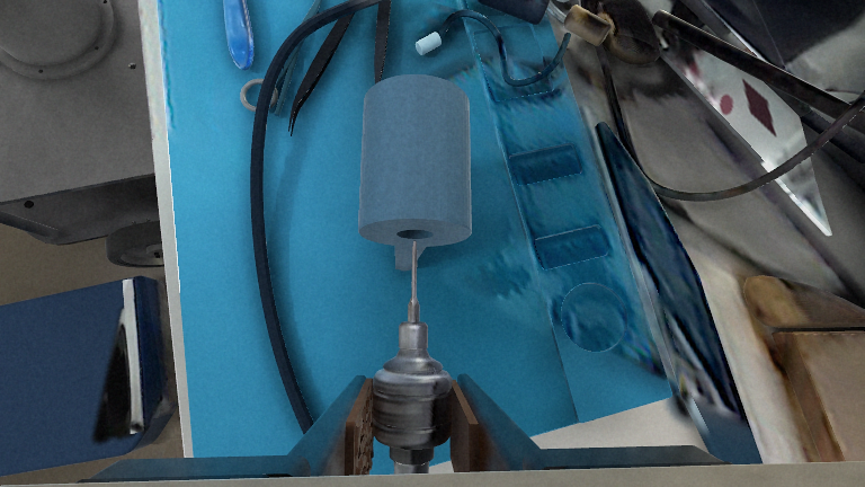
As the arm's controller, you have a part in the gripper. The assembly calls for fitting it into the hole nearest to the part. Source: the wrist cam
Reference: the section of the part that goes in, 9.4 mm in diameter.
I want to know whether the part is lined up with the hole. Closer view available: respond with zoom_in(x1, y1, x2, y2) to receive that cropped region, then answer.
zoom_in(350, 190, 490, 330)
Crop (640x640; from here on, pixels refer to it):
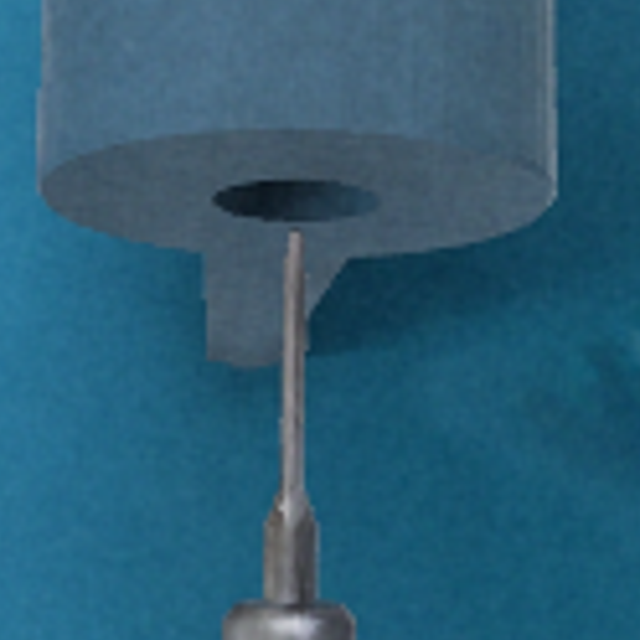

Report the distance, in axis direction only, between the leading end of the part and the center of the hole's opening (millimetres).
2.8

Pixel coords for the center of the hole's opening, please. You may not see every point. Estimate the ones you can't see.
x=296, y=201

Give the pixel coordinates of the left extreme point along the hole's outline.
x=211, y=200

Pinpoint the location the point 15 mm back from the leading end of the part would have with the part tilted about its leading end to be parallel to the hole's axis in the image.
x=293, y=438

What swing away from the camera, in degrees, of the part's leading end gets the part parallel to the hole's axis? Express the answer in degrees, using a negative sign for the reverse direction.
8

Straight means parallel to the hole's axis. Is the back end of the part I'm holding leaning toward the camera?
No.

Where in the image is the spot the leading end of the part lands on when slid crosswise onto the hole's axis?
x=296, y=238

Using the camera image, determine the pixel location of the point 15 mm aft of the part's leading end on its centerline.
x=292, y=440

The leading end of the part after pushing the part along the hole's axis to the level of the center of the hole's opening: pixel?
x=297, y=190

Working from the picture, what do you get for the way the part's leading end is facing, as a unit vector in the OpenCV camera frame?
[0.01, -1.00, 0.09]

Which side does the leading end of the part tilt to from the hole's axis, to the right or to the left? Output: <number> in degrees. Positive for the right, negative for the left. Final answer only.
0

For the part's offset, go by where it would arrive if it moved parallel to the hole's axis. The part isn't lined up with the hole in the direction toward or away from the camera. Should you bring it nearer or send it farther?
Farther

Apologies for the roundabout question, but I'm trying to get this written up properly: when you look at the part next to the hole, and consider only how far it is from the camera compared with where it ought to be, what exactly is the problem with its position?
It's too close to the camera

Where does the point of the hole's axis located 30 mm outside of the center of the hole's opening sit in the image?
x=290, y=619

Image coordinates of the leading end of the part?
x=296, y=228
